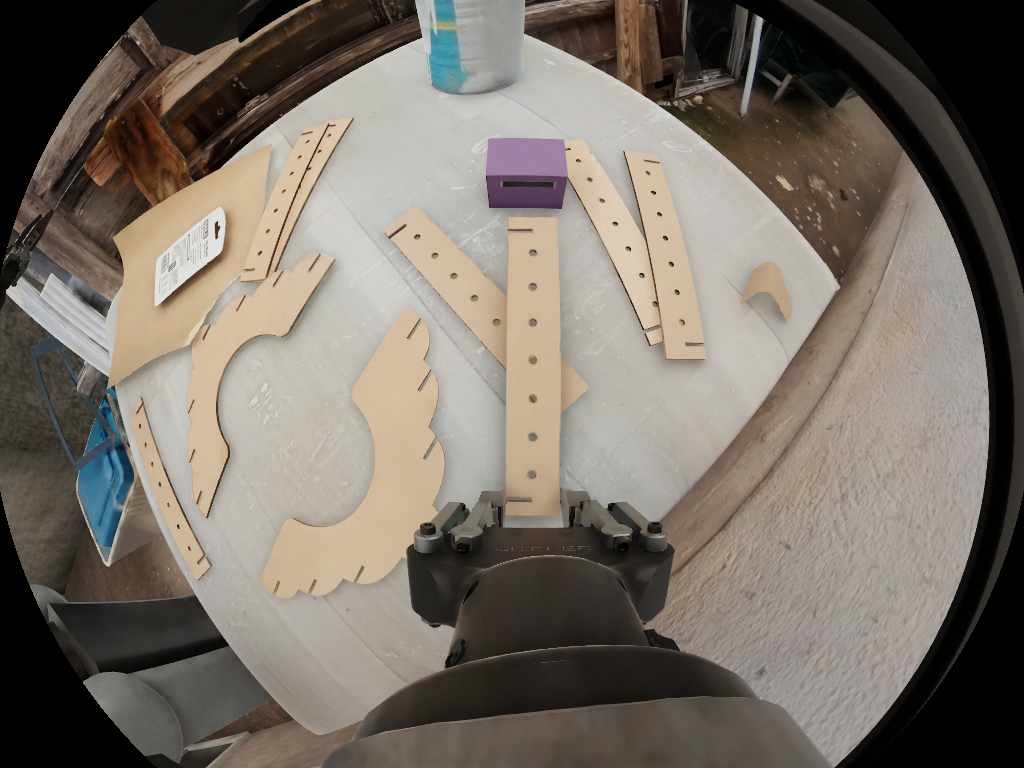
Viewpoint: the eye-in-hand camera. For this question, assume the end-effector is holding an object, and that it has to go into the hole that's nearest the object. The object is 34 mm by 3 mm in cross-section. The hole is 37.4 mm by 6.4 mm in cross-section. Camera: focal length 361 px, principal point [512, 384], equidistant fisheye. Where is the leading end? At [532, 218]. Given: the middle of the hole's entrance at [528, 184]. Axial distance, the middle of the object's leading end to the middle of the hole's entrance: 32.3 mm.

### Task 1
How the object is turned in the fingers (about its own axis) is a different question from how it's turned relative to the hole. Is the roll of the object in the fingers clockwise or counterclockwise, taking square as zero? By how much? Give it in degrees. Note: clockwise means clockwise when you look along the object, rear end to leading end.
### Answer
1° counterclockwise
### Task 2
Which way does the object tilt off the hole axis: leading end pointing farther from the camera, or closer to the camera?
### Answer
Closer
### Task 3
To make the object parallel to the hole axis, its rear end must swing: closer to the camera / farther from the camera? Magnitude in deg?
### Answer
7° closer
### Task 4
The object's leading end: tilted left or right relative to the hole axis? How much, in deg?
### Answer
0°
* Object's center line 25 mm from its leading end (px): [532, 250]
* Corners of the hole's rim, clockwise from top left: [502, 181], [554, 182], [553, 187], [502, 187]
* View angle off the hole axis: 49°
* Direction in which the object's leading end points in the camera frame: [0.01, -1.00, 0.04]
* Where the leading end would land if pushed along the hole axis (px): [531, 184]
